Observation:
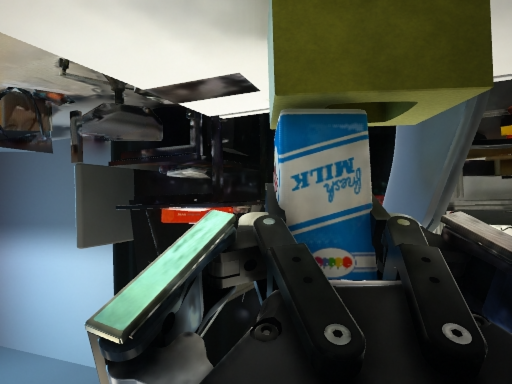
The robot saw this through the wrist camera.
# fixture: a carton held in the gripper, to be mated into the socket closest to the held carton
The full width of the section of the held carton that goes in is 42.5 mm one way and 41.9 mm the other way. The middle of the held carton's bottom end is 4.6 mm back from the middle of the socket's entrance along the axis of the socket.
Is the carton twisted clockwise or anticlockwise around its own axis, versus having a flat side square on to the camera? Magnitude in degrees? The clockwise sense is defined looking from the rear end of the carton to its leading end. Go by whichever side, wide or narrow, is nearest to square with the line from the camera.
11° clockwise

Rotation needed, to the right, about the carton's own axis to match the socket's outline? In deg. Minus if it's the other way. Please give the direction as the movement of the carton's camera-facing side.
-2

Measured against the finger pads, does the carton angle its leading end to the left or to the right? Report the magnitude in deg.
0°

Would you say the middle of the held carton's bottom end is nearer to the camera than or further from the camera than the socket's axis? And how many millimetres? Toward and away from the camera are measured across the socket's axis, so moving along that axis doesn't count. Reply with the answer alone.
6.6 mm nearer

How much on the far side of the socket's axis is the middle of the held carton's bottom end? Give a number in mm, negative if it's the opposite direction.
-6.6

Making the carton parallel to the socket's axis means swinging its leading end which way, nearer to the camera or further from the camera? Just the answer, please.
nearer

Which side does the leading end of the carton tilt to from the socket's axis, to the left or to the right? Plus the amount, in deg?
1° left
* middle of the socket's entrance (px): (360, 114)
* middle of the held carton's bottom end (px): (315, 124)
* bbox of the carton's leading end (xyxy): [274, 107, 367, 137]
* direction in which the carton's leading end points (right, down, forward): [0.00, -0.98, 0.18]
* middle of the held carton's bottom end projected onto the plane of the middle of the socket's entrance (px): (315, 115)
